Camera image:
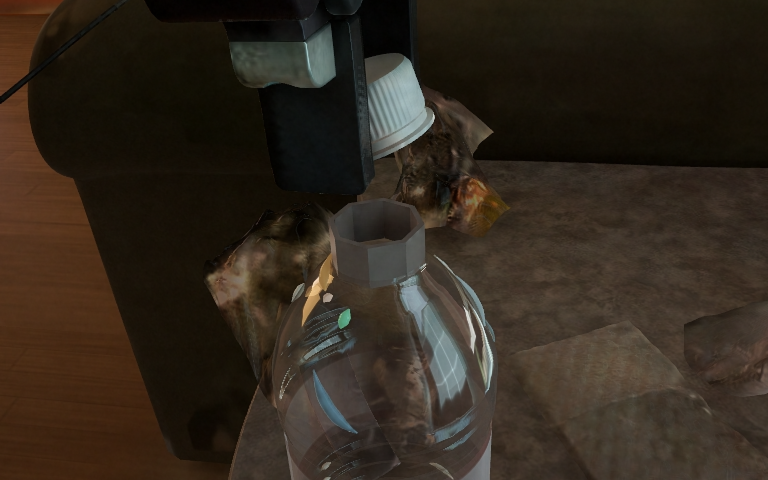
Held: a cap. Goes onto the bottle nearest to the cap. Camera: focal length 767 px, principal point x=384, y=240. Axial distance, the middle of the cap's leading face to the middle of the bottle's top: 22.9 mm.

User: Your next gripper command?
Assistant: Swing the cap's top 18 deg right and 7 deg closer to the camera, pivoting on its leading end. Move the cap 0.001 m left. Then push it straight on.
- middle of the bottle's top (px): x=375, y=221
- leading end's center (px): x=373, y=139
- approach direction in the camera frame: [0.05, 0.84, 0.54]
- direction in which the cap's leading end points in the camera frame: [0.35, 0.84, 0.42]
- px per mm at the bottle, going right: 4.0
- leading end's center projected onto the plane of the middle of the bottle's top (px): x=378, y=222
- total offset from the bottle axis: 0.001 m
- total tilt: 19 deg
